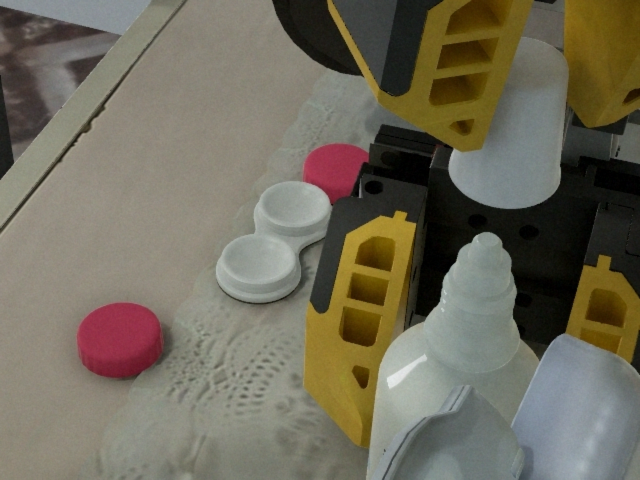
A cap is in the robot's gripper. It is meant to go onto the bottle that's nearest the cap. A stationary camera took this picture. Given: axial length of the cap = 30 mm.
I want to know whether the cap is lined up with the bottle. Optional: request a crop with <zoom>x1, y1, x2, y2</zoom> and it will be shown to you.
<zoom>330, 60, 630, 360</zoom>
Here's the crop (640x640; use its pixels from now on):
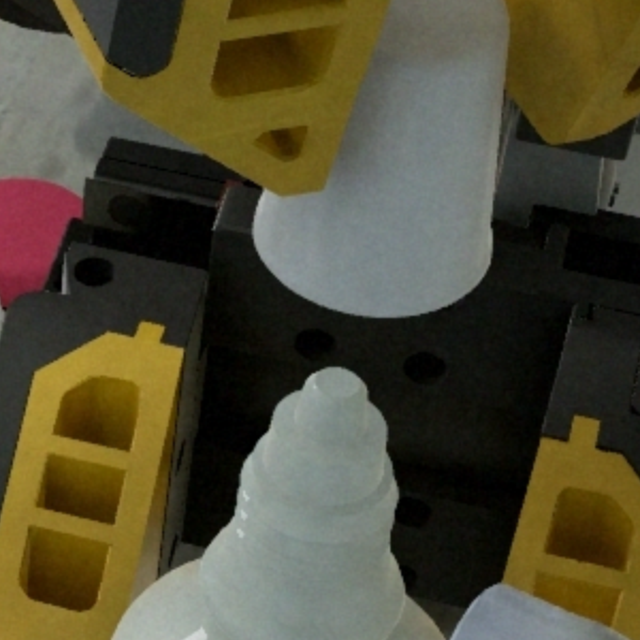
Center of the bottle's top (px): [337, 382]
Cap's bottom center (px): [371, 242]
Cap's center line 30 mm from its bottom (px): [407, 3]
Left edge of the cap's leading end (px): [253, 225]
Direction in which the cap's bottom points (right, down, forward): [-0.03, 0.74, 0.67]
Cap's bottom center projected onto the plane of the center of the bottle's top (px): [346, 399]
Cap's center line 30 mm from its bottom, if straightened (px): [409, 2]
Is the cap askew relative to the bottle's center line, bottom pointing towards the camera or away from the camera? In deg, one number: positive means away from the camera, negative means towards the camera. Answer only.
0.2
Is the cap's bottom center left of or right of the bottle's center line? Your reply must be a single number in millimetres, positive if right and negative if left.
1
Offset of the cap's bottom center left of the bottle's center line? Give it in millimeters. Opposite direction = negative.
-1
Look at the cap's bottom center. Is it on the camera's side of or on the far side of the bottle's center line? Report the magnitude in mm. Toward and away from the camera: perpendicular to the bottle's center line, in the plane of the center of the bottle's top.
Camera's side, 3 mm
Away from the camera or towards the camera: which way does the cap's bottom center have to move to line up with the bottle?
Away
